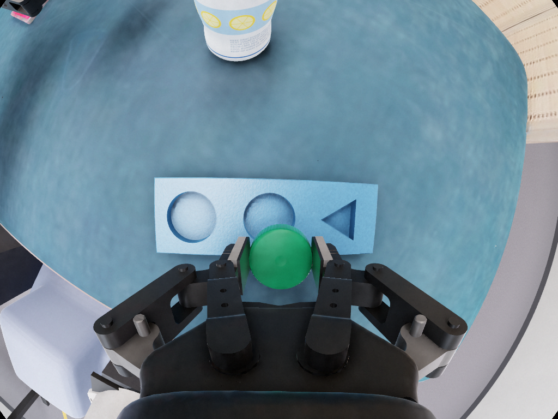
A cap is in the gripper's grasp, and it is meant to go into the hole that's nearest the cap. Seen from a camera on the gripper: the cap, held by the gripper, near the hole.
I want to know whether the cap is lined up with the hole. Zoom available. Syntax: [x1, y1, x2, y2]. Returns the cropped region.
[190, 150, 360, 320]
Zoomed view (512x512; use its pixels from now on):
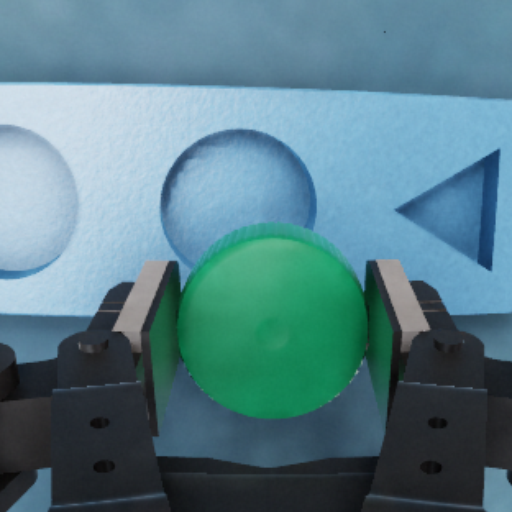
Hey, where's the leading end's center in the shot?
x=272, y=310
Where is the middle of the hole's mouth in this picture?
x=239, y=207
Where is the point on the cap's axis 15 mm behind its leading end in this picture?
x=272, y=330
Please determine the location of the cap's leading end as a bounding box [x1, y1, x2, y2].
[182, 221, 363, 394]
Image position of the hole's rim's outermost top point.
x=238, y=128
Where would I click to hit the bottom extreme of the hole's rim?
x=239, y=284
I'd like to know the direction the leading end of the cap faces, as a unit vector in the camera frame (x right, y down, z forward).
[0.01, -0.09, 1.00]
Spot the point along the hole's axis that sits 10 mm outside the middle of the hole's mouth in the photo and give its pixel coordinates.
x=242, y=213
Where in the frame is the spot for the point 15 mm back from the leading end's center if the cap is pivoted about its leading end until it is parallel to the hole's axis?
x=282, y=330
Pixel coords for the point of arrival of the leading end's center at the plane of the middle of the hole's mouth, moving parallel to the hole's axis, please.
x=257, y=277
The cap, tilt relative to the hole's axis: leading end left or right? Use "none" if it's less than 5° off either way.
Right
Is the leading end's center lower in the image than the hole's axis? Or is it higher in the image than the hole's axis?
Lower
